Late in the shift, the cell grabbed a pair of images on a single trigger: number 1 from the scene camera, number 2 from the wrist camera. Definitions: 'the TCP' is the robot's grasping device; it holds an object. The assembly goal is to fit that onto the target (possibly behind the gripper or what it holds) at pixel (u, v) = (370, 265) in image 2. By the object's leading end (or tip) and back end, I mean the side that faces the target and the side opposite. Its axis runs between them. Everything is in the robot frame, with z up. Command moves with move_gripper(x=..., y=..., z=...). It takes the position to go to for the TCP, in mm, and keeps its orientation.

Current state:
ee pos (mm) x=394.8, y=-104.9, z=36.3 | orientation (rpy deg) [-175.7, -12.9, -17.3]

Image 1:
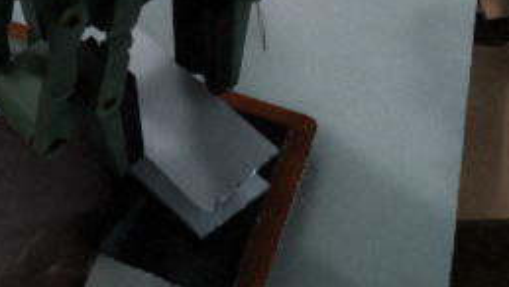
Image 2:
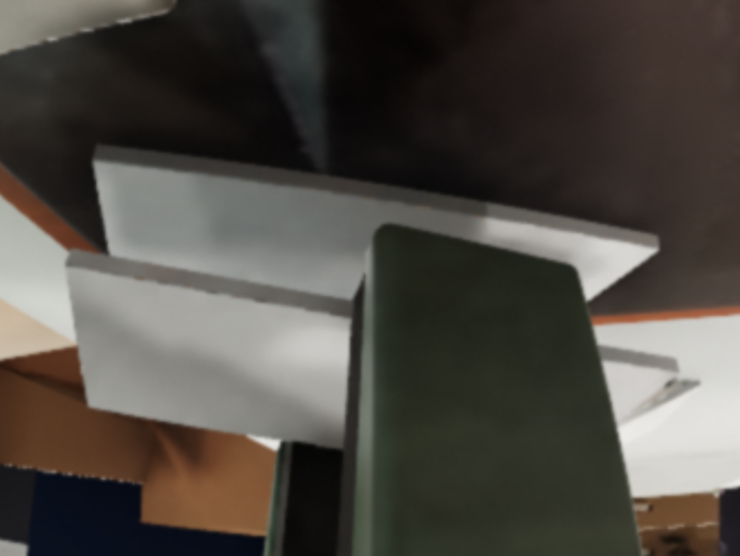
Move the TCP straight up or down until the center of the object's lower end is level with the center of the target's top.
move_gripper(x=394.8, y=-104.9, z=18.8)
